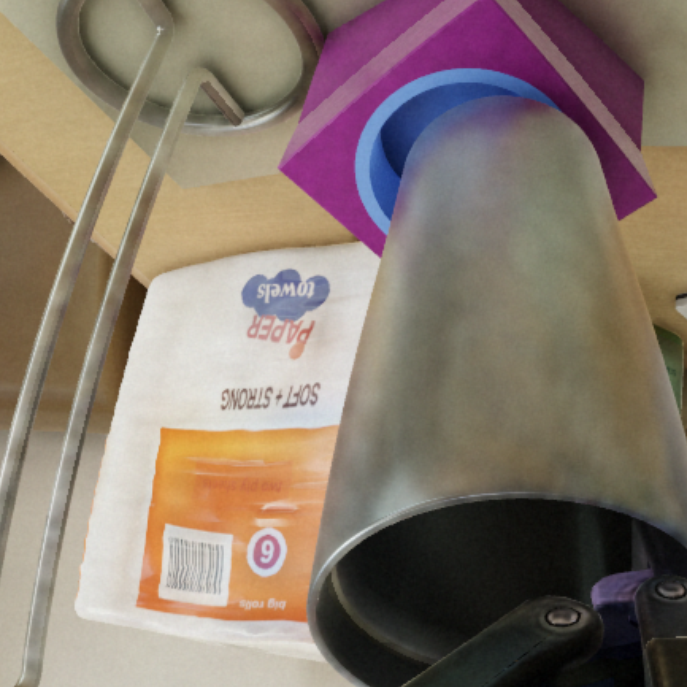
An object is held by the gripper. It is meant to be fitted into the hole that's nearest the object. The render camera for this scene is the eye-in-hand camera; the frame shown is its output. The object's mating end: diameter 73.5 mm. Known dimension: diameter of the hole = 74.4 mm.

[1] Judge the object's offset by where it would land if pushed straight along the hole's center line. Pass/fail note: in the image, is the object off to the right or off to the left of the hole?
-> Off to the right
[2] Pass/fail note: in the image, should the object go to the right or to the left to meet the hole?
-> To the left
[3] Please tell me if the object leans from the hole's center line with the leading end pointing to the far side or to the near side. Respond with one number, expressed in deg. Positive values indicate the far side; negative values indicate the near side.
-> 2.4
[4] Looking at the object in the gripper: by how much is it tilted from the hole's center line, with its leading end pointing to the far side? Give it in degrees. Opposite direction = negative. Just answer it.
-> 2.4
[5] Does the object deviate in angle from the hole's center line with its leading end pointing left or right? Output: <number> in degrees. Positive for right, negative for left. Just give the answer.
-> 0.5
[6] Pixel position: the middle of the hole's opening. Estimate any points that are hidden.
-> (467, 172)
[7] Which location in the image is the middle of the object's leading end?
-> (502, 185)
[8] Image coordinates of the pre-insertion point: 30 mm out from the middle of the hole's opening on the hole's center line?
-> (466, 210)
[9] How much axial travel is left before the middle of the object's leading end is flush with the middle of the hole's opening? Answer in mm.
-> 11 mm
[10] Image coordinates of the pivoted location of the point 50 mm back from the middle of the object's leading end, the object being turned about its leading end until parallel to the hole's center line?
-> (505, 257)
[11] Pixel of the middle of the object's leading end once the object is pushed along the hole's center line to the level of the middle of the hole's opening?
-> (501, 172)
